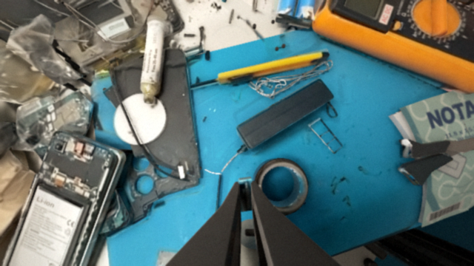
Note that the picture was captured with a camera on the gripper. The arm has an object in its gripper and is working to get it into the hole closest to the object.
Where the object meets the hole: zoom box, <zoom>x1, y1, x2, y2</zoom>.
<zoom>200, 166, 300, 266</zoom>
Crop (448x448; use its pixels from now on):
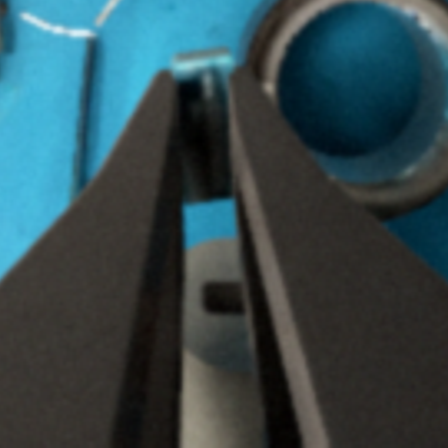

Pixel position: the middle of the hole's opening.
(238,297)

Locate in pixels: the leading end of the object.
(209,194)

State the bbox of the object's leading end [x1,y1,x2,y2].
[179, 180, 239, 208]

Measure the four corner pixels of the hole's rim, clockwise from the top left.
(202,281), (271,282), (276,314), (203,313)

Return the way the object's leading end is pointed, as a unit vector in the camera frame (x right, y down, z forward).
[0.06, 0.91, 0.41]

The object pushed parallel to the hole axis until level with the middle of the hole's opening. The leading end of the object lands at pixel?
(207,261)

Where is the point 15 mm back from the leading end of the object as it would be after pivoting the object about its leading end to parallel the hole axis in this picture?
(211,113)

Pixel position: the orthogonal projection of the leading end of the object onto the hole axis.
(240,226)

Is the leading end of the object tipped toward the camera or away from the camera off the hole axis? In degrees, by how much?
Away, 12 degrees

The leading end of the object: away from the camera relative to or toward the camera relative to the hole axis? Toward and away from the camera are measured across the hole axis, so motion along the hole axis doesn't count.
Away

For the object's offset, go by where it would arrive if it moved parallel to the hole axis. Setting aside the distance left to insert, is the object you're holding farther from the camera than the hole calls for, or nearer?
Farther

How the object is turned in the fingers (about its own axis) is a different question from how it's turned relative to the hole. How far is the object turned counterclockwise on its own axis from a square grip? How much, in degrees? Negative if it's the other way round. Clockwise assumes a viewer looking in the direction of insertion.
7

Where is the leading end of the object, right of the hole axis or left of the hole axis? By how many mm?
Left, 5.2 mm

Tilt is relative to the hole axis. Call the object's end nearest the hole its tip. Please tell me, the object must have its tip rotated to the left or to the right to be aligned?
To the left.

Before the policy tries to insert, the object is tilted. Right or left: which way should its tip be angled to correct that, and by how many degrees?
Left, 3 degrees

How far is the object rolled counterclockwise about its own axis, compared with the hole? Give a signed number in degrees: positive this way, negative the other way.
7
